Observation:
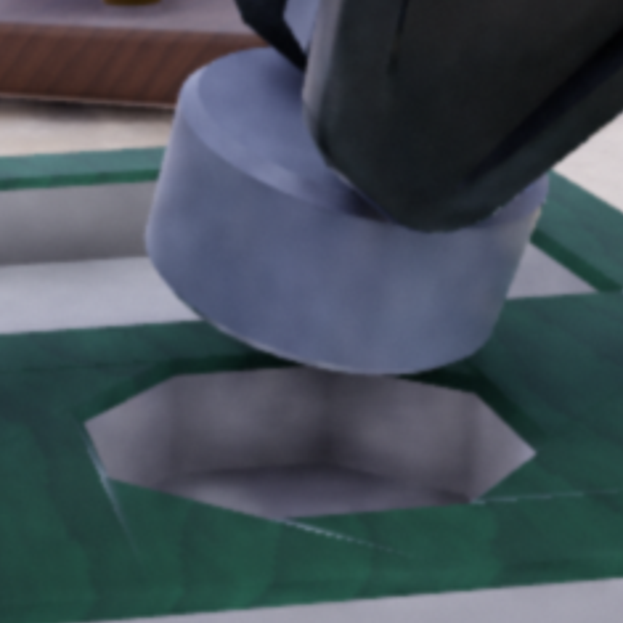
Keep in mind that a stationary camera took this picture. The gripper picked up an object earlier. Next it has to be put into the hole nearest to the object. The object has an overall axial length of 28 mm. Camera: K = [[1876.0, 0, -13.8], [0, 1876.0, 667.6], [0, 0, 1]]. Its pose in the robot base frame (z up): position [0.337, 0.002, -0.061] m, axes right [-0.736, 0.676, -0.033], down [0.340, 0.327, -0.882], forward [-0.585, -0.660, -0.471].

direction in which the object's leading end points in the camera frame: [-0.17, 0.75, 0.64]
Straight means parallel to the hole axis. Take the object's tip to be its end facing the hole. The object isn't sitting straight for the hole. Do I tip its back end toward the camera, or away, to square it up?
Away
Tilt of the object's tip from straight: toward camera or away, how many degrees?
Away, 10.4°
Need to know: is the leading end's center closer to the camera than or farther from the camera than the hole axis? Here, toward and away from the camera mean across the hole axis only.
farther
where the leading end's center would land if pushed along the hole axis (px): x=312, y=371
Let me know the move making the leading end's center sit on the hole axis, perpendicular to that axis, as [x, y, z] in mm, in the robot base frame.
[8.9, 6.5, 0.0]
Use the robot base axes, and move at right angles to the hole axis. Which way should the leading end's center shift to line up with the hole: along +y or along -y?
+y
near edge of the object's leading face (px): x=304, y=371
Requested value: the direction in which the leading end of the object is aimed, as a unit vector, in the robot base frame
[0.00, -0.29, -0.96]
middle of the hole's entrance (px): x=304, y=424
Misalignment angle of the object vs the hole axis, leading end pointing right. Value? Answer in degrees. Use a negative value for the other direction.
-13.6
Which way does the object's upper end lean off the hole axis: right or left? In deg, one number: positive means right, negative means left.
13.6
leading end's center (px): x=316, y=284
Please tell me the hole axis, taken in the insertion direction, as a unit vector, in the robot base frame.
[0.00, 0.00, -1.00]
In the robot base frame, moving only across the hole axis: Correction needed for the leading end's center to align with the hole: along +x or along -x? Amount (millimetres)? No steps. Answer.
8.9 mm +x
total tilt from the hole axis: 17.1 degrees
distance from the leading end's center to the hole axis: 11.0 mm
